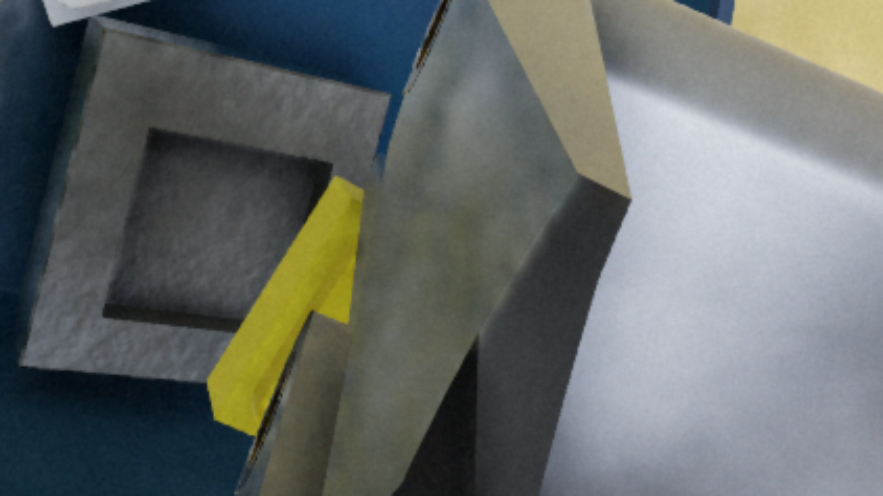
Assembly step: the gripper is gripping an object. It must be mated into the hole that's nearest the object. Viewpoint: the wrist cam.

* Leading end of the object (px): [369, 325]
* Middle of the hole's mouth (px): [221, 237]
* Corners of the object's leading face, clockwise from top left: [335, 174], [521, 275], [401, 464], [205, 380]
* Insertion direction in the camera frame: [-0.40, -0.14, 0.90]
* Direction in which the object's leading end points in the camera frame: [-0.32, -0.22, 0.92]
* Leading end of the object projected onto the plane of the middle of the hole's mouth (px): [253, 199]

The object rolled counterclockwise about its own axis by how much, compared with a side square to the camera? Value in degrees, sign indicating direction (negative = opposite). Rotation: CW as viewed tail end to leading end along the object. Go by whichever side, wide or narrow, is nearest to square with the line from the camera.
31

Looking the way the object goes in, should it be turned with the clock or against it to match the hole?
Against it

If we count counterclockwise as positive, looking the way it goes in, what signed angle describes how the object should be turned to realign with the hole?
16°

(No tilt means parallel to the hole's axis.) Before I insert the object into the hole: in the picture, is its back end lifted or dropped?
Dropped

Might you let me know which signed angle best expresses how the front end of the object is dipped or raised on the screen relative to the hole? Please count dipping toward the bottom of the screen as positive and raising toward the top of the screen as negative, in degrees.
-4°

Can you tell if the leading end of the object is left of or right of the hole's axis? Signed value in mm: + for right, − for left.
6.3

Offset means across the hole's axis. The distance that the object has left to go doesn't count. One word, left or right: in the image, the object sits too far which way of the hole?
right

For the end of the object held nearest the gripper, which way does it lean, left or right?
left

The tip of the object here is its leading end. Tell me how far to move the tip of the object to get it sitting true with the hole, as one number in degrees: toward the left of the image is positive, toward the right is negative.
5°

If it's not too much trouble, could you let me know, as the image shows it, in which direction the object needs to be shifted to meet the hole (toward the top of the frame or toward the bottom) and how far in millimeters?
Toward the bottom of the frame, 6.9 mm

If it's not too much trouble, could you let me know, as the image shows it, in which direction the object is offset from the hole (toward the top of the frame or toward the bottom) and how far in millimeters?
Toward the top of the frame, 6.9 mm
